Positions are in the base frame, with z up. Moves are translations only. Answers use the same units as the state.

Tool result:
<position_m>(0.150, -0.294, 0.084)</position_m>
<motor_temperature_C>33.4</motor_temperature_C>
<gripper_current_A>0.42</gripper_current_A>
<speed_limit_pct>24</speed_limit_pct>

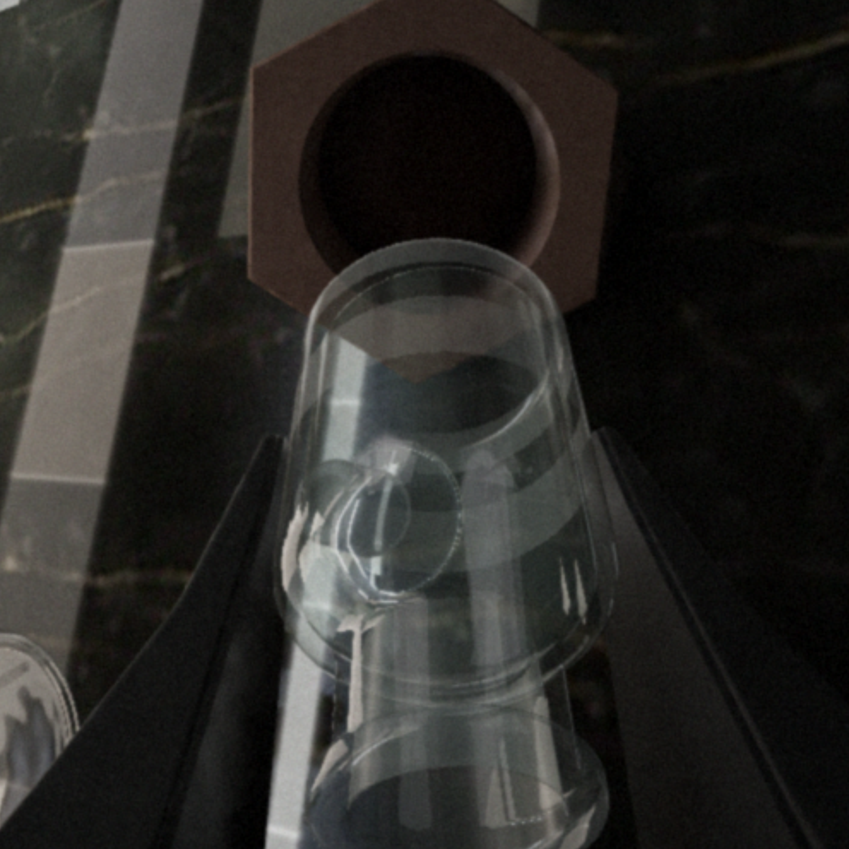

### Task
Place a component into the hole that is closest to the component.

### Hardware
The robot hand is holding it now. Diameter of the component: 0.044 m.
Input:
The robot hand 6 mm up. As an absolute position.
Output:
(0.150, -0.294, 0.090)

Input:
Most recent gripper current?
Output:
0.42 A
